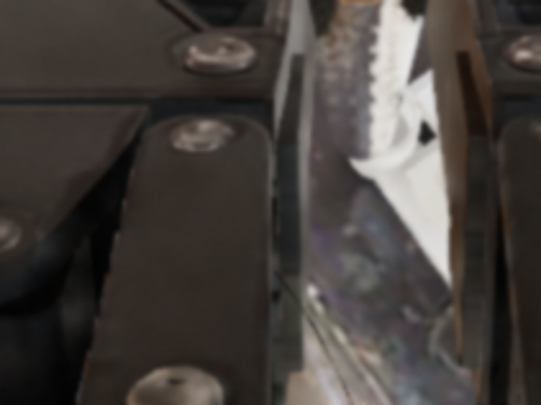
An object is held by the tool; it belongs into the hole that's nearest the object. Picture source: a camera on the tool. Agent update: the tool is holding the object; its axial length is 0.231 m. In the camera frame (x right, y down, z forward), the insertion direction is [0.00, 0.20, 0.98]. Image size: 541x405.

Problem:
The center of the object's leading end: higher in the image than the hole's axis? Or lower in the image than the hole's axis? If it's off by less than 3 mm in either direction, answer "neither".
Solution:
lower
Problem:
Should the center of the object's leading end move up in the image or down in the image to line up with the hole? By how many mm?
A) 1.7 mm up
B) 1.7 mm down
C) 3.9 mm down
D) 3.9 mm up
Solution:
D
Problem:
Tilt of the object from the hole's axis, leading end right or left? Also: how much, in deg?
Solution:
0 degrees
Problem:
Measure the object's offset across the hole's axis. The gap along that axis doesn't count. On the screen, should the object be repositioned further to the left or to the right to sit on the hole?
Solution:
It should be repositioned further to the right.
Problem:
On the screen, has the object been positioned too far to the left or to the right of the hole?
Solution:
It has been positioned too far to the left.
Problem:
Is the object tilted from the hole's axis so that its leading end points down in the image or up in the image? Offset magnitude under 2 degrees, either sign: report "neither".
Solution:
up
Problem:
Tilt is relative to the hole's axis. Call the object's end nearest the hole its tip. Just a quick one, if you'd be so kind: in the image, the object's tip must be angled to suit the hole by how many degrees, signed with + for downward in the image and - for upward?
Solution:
+4°
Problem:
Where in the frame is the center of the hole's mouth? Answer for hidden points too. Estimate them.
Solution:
(382, 118)
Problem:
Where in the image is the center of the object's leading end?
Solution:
(363, 130)
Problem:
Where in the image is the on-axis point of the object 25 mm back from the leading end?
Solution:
(363, 122)
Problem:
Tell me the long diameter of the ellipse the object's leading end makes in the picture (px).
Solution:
60
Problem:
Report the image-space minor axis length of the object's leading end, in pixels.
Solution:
60
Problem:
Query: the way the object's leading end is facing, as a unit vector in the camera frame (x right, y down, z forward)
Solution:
[-0.01, 0.13, 0.99]
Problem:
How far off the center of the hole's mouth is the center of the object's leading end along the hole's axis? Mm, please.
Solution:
Hard to tell when looking along the axis: about 0 to 25 mm. A look from the side would settle it.
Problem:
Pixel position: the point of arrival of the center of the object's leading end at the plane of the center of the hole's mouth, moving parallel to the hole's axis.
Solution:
(363, 133)
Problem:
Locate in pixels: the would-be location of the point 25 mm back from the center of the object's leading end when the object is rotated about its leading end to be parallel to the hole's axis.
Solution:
(362, 115)
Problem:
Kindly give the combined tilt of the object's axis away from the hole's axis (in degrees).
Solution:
4
